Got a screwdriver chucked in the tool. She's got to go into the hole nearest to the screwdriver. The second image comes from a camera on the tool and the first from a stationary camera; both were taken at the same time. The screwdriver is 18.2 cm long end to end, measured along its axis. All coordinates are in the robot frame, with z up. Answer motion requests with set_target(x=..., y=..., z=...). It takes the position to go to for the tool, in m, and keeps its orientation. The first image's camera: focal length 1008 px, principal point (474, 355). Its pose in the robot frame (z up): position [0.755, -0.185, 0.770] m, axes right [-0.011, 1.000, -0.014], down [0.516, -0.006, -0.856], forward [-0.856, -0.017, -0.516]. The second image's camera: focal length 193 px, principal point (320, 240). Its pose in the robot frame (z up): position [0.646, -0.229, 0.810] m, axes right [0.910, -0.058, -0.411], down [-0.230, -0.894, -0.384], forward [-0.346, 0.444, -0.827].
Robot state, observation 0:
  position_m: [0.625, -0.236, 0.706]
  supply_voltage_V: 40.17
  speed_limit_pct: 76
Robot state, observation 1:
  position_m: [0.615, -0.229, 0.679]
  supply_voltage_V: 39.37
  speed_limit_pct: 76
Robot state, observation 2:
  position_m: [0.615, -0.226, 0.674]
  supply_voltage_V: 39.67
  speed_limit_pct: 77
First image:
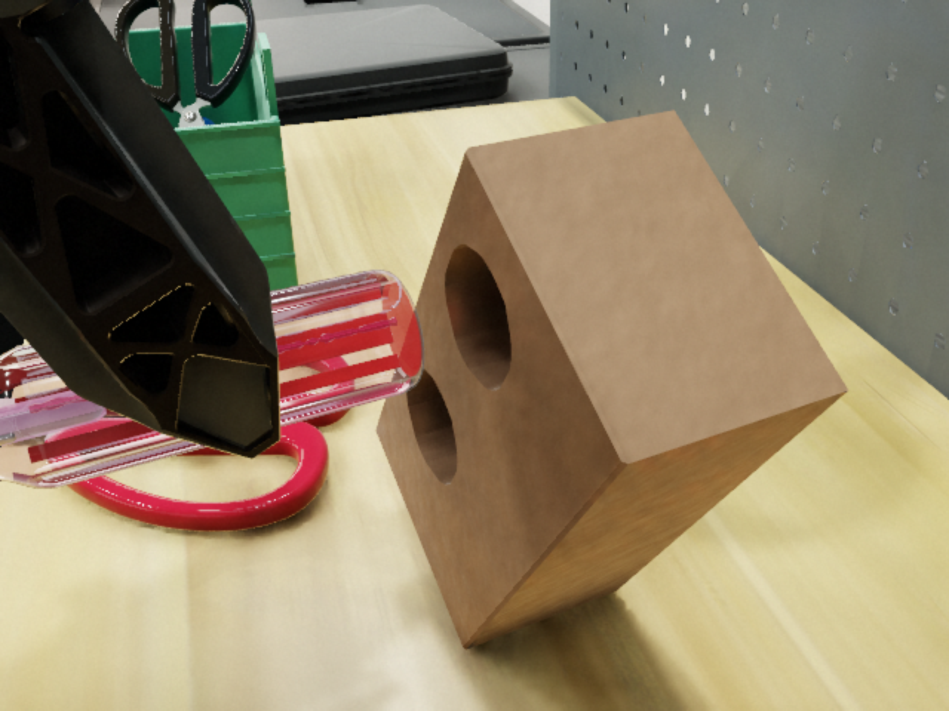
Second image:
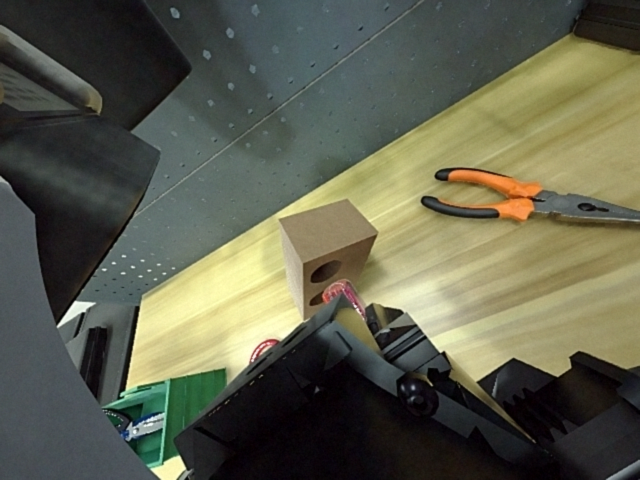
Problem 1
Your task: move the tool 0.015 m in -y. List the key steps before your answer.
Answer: Now at [0.615, -0.226, 0.674]
Move by [0.000, -0.015, 0.000]
x: 0.615 + 0.000 = 0.615
y: -0.226 - 0.015 = -0.241
z: 0.674 + 0.000 = 0.674
Answer: set_target(x=0.615, y=-0.241, z=0.674)
